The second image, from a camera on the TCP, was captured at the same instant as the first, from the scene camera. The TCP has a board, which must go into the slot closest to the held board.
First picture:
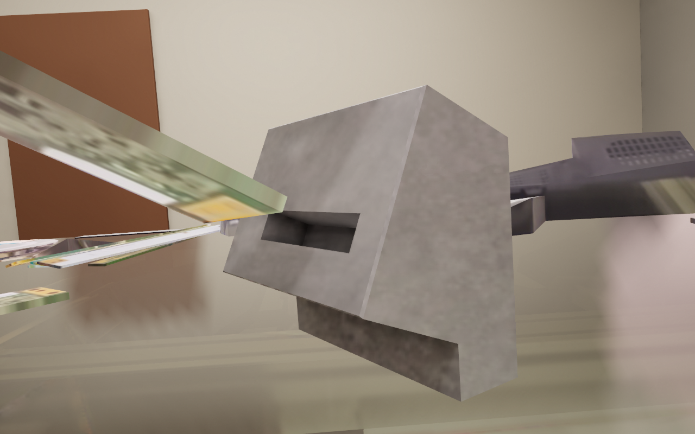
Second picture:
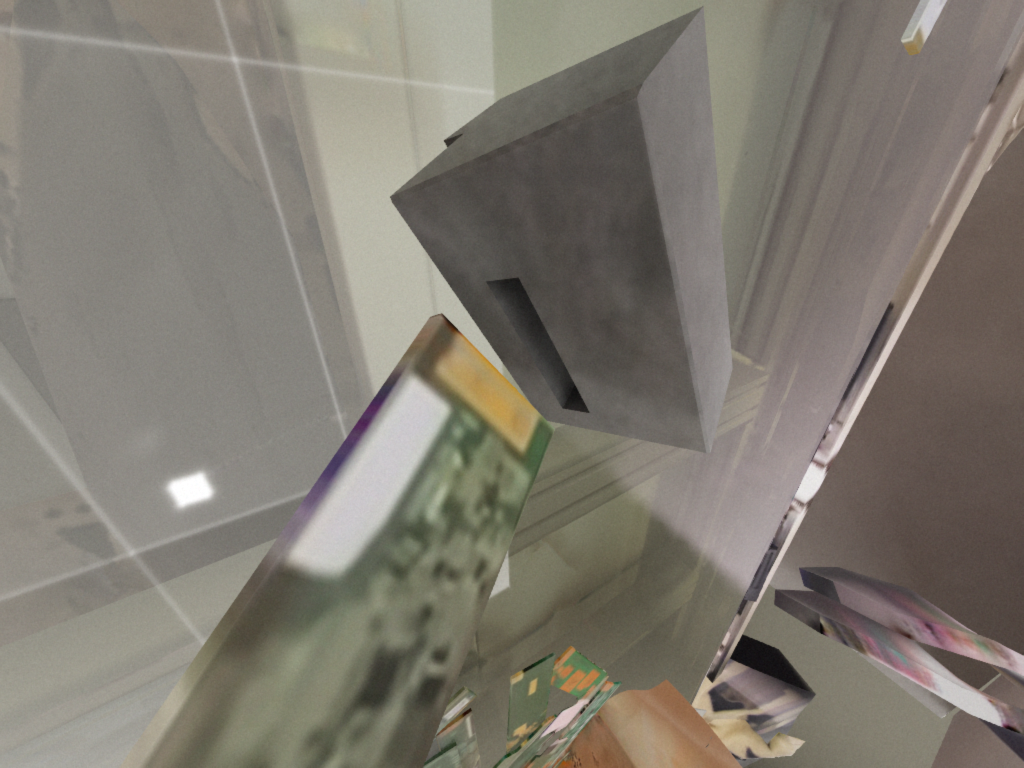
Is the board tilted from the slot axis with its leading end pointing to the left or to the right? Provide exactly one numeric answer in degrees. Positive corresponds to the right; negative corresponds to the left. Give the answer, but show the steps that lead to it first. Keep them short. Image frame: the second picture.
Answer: Leading end at (502, 379)
50 mm back along its center line: (372, 635)
If it were straight, that would be at (349, 619)
The difference has a component of 28.5 px to the right
At about 6.41 px/mm, that's 28.5 / 6.41 = 4.4 mm
Its tail end leans asin(4.4 / 50) = 5° that way, so its leading end points to the left
=> -5

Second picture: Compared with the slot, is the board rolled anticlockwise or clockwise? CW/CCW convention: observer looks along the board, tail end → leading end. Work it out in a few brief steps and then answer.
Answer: Across its leading end, its midline runs from (438, 311) to (549, 428)
Matched to the slot, that would run from (447, 309) to (540, 428)
So it's rolled about 7° anticlockwise
=> anticlockwise

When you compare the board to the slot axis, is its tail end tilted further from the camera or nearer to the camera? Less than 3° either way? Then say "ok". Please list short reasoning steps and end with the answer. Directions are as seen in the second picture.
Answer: Leading end at (502, 379)
50 mm back along its center line: (372, 635)
If it were straight, that would be at (349, 619)
The difference has a component of 3.2 px nearer to the camera
At about 1.87 px/mm, that's 3.2 / 1.87 = 1.7 mm
Its tail end leans asin(1.7 / 50) = 2° that way, so its leading end points further from the camera
=> ok

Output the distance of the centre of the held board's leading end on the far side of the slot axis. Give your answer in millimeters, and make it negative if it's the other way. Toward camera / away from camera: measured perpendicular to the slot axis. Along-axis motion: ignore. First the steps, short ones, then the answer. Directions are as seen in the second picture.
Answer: The second picture: leading end at (502, 379), slot at (544, 356)
The first picture: leading end at (242, 212), slot at (303, 228)
Let g be the gap along the axis, d the offset away from the second picture's camera, and s the offset to the right in the second picture
s ≈ -5.8 mm
In the second picture it looks 9.1 mm out along the axis: 0.84 g + 0.54 d + 0.02 s = 9.1
In the first picture it looks 16.0 mm out along the axis: 0.88 g - 0.37 d - 0.29 s = 16.0
Solving: g = 14.2 mm, d = -5.0 mm
=> -5.0
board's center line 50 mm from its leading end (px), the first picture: (29, 113)
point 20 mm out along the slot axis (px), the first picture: (233, 203)
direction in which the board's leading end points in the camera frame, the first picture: [0.73, 0.39, 0.55]
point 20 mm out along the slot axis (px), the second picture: (506, 420)
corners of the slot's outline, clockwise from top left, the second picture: (485, 281), (518, 277), (590, 413), (562, 408)
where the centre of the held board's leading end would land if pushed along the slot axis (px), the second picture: (530, 333)
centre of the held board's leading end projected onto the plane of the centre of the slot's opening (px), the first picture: (289, 228)
